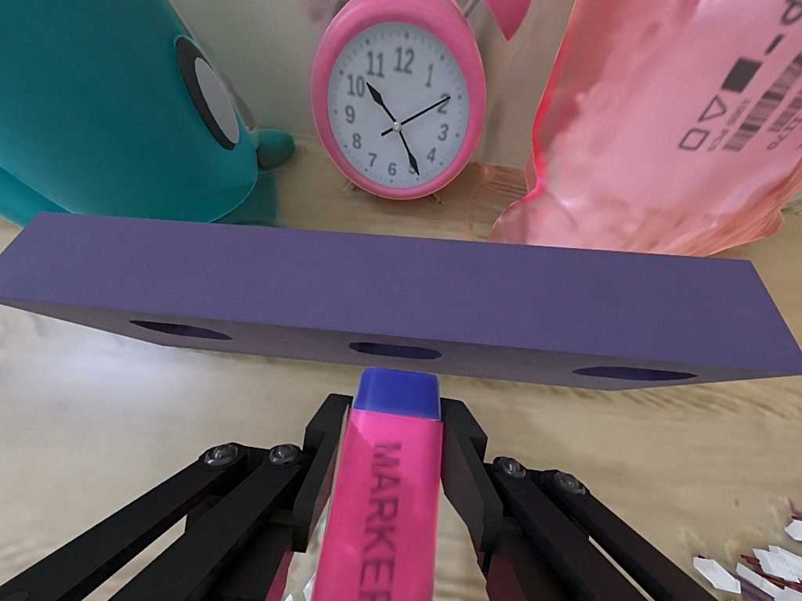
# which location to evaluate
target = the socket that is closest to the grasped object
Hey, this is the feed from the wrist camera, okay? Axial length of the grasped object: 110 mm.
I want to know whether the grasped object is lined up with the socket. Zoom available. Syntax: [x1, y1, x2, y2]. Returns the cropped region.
[250, 171, 680, 601]
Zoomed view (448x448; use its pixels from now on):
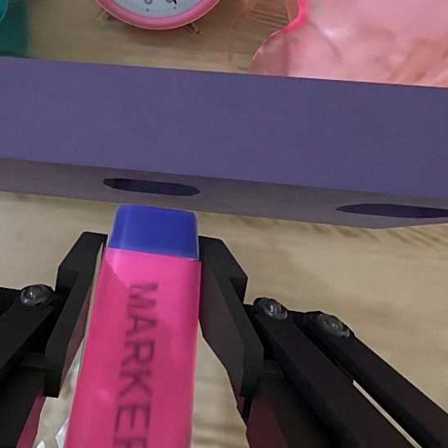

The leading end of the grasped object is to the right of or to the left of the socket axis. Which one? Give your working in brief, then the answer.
Leading end at (157, 211), socket at (151, 187)
Gap along the axis ≈ 6.7 mm
Pushed straight in, it lands at (159, 188)
Its miss has a component of 8.4 px to the right
Scale that way ≈ 3.33 px/mm
Offset = 8.4 / 3.33 = 2.5 mm
Answer: right

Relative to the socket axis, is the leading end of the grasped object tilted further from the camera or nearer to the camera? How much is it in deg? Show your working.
Leading end at (157, 211)
30 mm back along its center line: (142, 342)
If it were straight, that would be at (144, 339)
The difference has a component of 3.0 px nearer to the camera
At about 1.46 px/mm, that's 3.0 / 1.46 = 2.1 mm
Its rear end leans asin(2.1 / 30) = 4° that way, so its leading end points further from the camera
Answer: further, 4 deg
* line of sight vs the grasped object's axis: 79 deg
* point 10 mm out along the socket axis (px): (147, 222)
